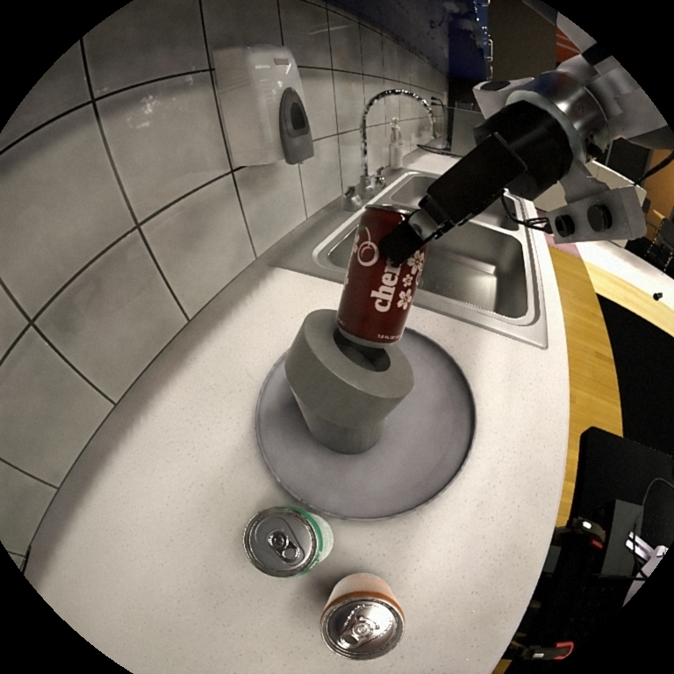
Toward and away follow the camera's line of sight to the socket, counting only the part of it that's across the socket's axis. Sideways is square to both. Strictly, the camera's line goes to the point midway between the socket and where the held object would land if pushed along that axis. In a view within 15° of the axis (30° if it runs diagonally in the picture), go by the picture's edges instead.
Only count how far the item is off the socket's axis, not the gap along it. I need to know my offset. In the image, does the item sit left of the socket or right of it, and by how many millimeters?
Left of it, 3.1 mm
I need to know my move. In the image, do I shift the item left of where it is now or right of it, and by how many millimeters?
Right of it, 3.1 mm
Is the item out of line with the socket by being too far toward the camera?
Yes
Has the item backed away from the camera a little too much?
No
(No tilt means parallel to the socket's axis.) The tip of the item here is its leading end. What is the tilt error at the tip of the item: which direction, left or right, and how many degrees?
Right, 17°
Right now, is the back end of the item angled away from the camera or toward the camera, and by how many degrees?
Away from the camera, 5 degrees
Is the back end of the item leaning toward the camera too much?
No
